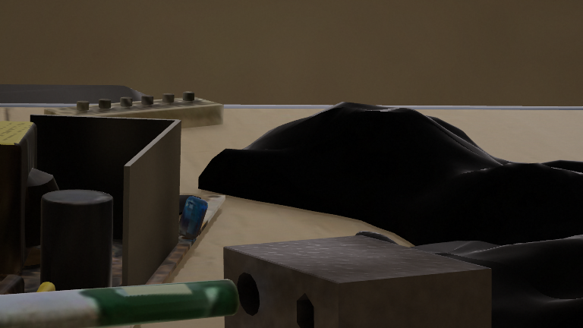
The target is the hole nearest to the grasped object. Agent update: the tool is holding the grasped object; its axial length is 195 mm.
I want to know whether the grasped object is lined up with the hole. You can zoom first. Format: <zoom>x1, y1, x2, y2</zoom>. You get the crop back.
<zoom>40, 78, 290, 328</zoom>
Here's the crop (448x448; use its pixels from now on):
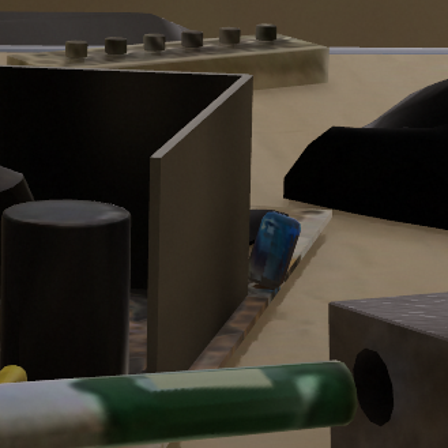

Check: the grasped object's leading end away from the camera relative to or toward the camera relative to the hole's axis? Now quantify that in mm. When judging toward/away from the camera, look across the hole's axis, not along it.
Toward, 2.2 mm

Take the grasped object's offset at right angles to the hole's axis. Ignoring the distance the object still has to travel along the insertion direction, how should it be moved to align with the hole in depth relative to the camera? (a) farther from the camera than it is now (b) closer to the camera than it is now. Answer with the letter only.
a

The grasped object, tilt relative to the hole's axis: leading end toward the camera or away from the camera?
Away

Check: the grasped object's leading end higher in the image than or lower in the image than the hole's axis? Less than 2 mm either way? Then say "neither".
neither

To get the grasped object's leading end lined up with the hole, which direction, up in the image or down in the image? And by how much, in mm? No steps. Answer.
Up, 0.3 mm

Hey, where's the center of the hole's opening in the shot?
(373, 387)

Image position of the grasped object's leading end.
(342, 392)

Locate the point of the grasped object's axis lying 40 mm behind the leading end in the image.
(77, 415)

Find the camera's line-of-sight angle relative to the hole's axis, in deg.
66 degrees

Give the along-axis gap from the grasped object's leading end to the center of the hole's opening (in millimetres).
5.9 mm

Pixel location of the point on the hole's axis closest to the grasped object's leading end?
(335, 390)

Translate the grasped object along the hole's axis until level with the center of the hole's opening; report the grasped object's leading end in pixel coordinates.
(379, 388)

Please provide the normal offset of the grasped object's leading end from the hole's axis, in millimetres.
2.3 mm
